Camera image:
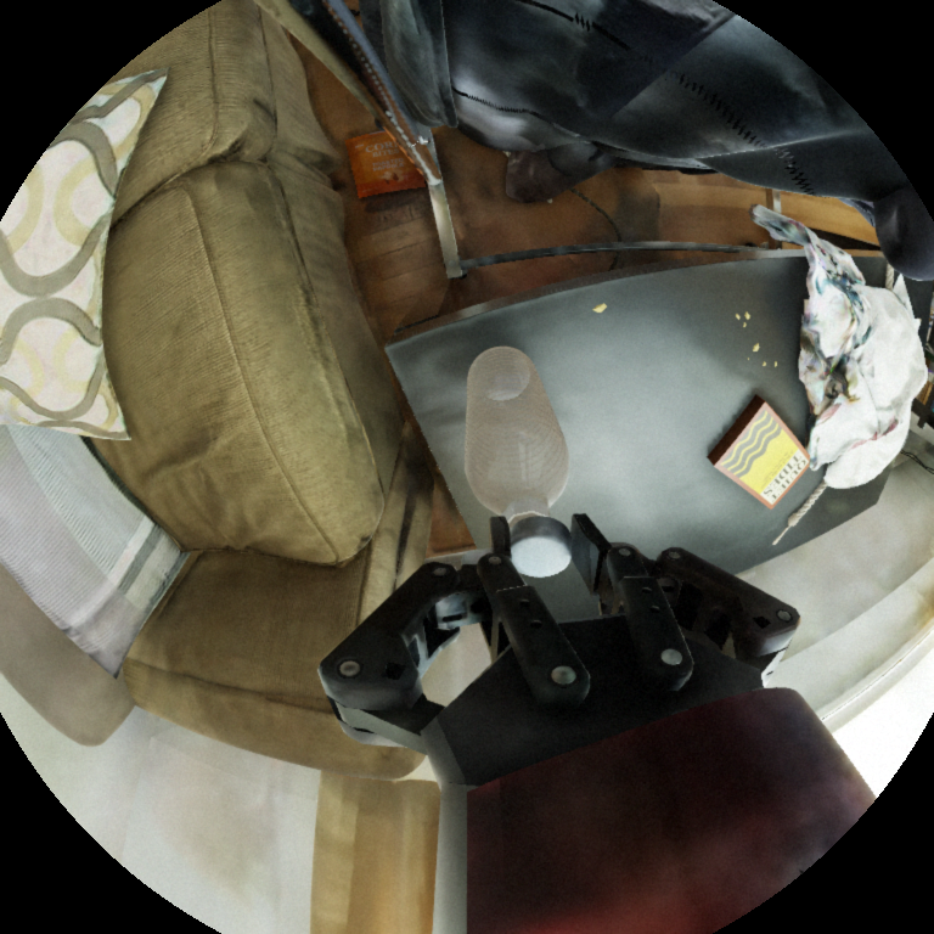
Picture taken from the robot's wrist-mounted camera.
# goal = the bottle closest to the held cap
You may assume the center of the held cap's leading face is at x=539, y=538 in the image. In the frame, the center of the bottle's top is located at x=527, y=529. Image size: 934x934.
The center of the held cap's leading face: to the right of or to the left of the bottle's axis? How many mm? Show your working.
Leading end at x=539, y=538, bottle at x=527, y=529
Gap along the axis ≈ 4.9 mm
Pushed straight on, it lands at x=538, y=530
Its miss has a component of 10.4 px to the right
Scale that way ≈ 2.05 px/mm
Offset = 10.4 / 2.05 = 5.1 mm
So: Right, 5.1 mm
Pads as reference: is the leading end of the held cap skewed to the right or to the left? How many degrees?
Right, 12 degrees
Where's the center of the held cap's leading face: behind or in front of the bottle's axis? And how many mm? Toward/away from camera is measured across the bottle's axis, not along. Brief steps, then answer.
Leading end at x=539, y=538, bottle at x=527, y=529
Gap along the axis ≈ 4.9 mm
Pushed straight on, it lands at x=538, y=530
Its miss has a component of 3.7 px away from the viewer
Scale that way ≈ 1.41 px/mm
Offset = 3.7 / 1.41 = 2.6 mm
So: Behind, 2.6 mm
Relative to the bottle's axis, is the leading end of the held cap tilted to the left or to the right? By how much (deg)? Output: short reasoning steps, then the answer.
Leading end at x=539, y=538
10 mm back along its center line: x=538, y=553
If it were straight, that would be at x=542, y=554
The difference has a component of 4.2 px to the left
At about 2.18 px/mm, that's 4.2 / 2.18 = 1.9 mm
Its rear end leans asin(1.9 / 10) = 11° that way, so its leading end points to the right
So: Right, 11 degrees
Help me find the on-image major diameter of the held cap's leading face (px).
62 px
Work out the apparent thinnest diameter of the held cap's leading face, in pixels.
43 px
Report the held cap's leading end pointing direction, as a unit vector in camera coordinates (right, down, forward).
[0.20, -0.57, 0.79]
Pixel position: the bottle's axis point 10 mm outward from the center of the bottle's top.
x=530, y=544
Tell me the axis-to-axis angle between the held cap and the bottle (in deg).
11 degrees
